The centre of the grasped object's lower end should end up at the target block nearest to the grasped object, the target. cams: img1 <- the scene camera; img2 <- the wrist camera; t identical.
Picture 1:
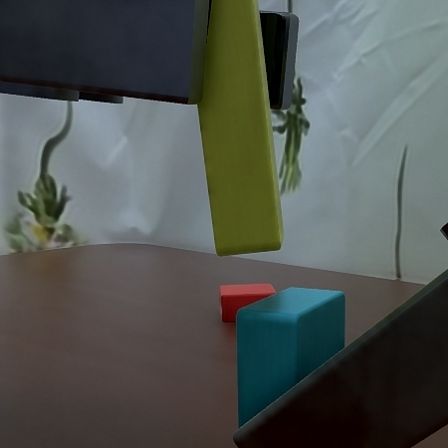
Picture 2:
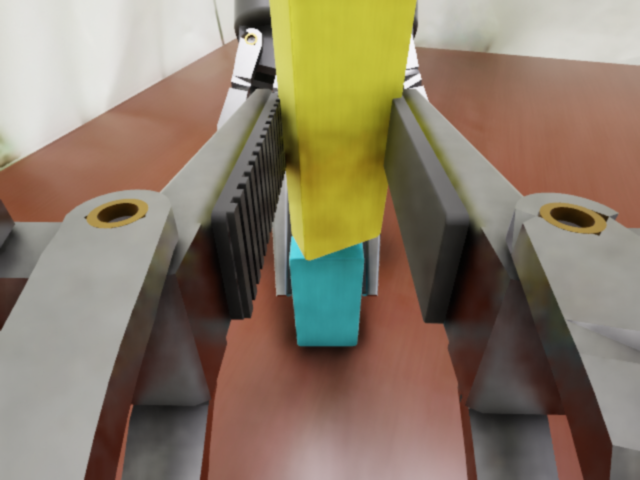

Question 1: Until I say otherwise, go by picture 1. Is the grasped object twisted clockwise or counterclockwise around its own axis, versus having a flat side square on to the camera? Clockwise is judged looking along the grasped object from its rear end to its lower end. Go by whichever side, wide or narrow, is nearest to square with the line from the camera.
Clockwise
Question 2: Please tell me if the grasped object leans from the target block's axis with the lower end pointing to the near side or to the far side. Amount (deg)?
2° to the near side
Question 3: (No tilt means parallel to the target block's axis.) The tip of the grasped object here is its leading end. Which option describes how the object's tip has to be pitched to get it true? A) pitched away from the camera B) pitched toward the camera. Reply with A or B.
A
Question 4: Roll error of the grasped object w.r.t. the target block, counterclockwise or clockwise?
Counterclockwise
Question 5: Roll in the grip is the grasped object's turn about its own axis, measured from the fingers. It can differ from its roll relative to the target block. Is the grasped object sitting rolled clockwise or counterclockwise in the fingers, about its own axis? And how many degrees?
25° counterclockwise
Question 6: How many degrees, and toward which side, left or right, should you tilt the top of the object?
5 degrees, right
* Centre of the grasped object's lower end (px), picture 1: (253, 247)
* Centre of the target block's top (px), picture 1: (293, 298)
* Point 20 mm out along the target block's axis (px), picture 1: (292, 209)
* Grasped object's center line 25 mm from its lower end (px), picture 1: (239, 131)
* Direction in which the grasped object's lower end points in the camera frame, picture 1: [0.10, 0.98, 0.16]
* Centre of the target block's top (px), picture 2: (326, 245)
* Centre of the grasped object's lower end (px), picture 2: (336, 236)
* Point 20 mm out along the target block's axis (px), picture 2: (325, 203)
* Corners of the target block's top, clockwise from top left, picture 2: (291, 233), (361, 232), (364, 258), (288, 259)
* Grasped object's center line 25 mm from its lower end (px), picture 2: (337, 180)
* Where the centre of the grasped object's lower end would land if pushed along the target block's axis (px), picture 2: (335, 259)
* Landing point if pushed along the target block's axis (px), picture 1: (254, 299)
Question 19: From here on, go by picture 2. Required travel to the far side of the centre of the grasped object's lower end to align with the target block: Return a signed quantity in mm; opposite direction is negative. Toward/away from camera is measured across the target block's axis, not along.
7.9
